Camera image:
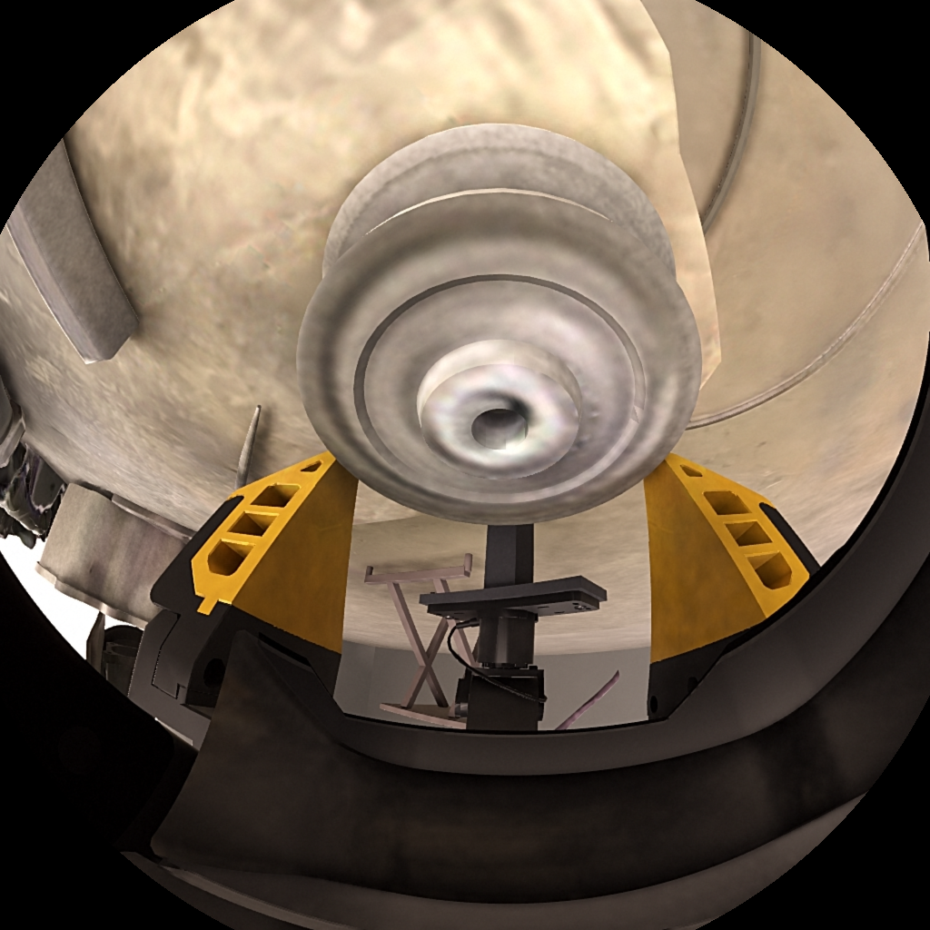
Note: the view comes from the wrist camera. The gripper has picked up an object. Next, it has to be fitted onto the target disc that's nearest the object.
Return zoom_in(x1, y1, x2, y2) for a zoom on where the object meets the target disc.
zoom_in(260, 70, 800, 610)
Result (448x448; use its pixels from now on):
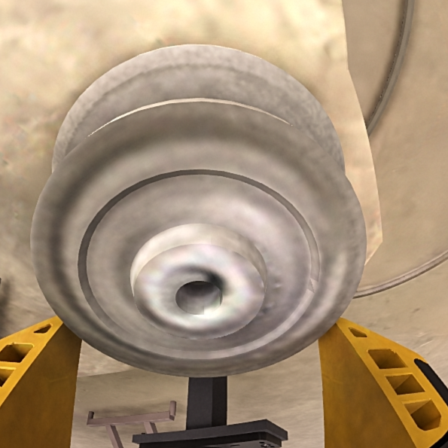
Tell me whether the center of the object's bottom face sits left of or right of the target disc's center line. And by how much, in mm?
0.7 mm right
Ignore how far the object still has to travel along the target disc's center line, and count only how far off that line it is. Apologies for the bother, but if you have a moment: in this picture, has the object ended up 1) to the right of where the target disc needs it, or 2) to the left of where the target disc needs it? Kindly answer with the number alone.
1
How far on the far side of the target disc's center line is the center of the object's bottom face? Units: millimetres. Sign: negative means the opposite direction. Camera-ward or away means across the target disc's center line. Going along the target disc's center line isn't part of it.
+10.2
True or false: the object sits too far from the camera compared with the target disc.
True
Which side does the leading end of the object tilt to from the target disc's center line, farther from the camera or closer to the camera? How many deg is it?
8° farther
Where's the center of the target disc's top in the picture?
(198, 203)
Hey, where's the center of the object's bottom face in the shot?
(198, 268)
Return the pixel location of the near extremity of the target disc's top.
(197, 56)
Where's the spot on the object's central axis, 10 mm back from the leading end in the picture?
(199, 291)
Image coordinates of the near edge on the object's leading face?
(200, 97)
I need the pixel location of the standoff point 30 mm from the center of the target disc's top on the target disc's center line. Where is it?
(196, 269)
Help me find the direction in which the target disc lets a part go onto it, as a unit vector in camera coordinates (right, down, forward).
[0.08, -0.84, 0.54]
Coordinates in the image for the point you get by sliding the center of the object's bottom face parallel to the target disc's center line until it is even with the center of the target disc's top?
(199, 228)
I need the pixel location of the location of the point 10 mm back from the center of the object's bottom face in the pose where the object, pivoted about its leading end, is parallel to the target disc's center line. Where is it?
(198, 294)
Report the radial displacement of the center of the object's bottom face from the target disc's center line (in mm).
10.2
